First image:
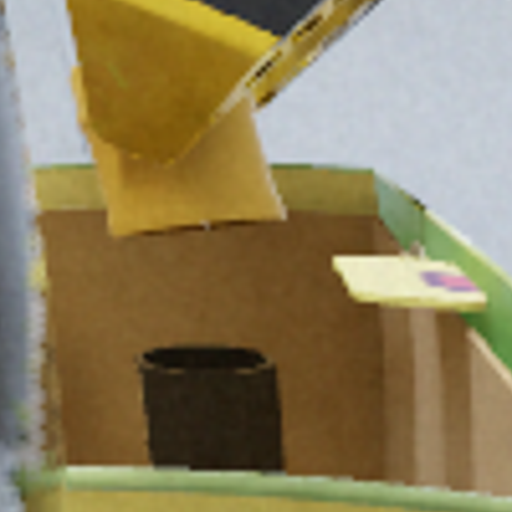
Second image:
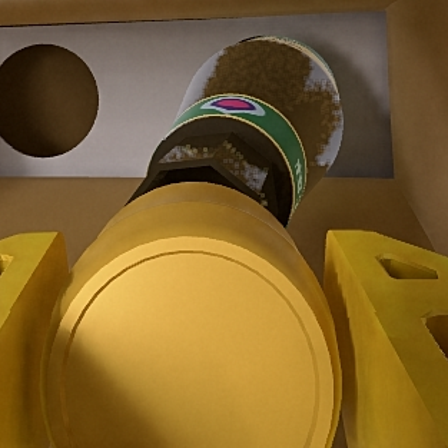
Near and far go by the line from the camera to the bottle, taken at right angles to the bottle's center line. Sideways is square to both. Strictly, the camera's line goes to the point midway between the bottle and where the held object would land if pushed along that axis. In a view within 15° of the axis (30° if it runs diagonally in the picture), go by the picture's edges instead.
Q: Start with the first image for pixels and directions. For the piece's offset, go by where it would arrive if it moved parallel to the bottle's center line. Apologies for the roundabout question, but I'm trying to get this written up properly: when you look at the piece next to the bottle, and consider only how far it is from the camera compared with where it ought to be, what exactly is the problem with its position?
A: It's too far from the camera
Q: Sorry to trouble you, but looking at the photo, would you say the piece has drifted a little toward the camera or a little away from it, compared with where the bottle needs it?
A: away
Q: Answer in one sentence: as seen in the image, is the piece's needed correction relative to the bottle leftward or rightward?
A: Its needed correction is leftward.
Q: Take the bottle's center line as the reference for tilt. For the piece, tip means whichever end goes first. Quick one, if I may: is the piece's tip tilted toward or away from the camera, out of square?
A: Toward
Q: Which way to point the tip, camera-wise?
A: Away from the camera.
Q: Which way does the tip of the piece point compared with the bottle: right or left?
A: Right
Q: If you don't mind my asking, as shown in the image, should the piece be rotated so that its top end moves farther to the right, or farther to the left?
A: Its top end should move 6° farther to the right.
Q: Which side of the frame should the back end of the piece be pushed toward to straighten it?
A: Right
